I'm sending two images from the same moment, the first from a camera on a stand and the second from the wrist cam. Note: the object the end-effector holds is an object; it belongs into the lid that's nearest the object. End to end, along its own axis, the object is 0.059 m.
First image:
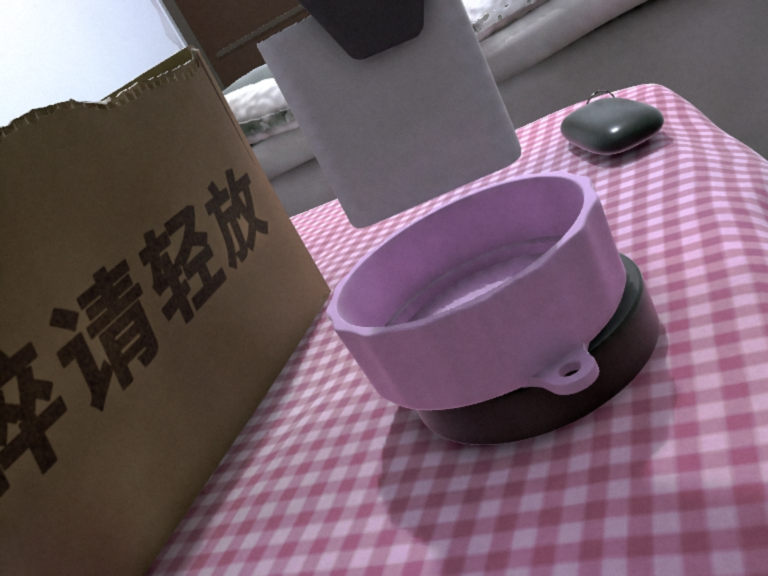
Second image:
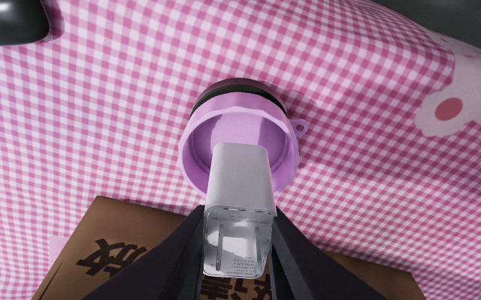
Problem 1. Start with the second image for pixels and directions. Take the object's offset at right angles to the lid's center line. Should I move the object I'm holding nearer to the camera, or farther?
I should move it farther.
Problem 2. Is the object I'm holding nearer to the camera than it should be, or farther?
It's nearer than it should be.
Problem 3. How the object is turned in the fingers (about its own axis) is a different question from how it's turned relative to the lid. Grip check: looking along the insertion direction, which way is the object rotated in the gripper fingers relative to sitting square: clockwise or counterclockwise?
Clockwise
